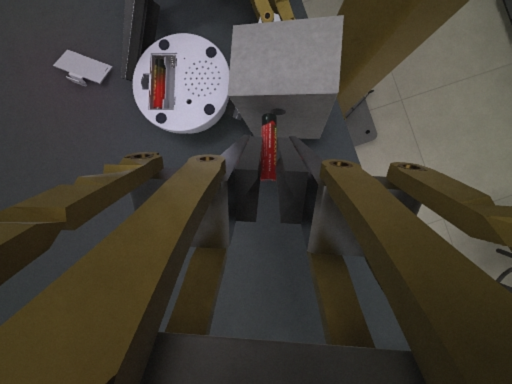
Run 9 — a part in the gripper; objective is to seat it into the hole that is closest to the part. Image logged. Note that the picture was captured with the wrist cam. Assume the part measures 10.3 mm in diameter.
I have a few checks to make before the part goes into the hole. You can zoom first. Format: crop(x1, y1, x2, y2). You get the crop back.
crop(220, 70, 340, 190)
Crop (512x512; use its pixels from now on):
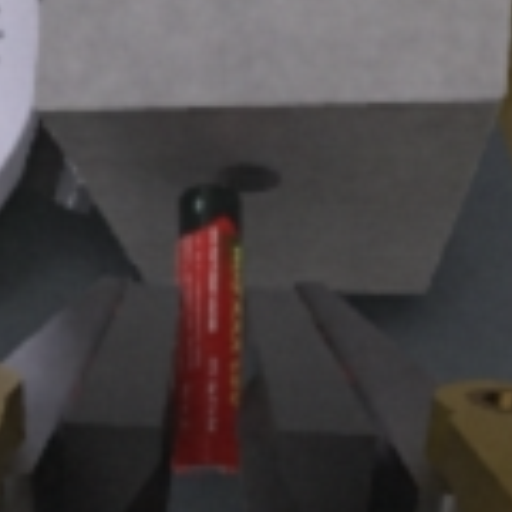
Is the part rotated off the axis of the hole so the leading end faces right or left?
left
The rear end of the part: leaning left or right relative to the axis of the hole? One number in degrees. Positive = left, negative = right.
-3
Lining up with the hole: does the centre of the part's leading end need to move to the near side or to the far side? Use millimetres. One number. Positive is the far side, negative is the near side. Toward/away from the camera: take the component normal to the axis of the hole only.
8
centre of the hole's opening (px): (247, 179)
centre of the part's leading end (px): (209, 192)
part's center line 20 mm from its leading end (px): (208, 316)
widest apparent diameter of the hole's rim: 68 px
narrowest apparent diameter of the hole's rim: 29 px
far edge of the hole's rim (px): (245, 192)
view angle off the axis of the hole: 67 deg
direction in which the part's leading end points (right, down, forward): [0.02, -0.99, 0.11]
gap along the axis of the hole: 6 mm
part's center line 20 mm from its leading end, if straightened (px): (200, 319)
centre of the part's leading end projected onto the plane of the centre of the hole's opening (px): (212, 156)
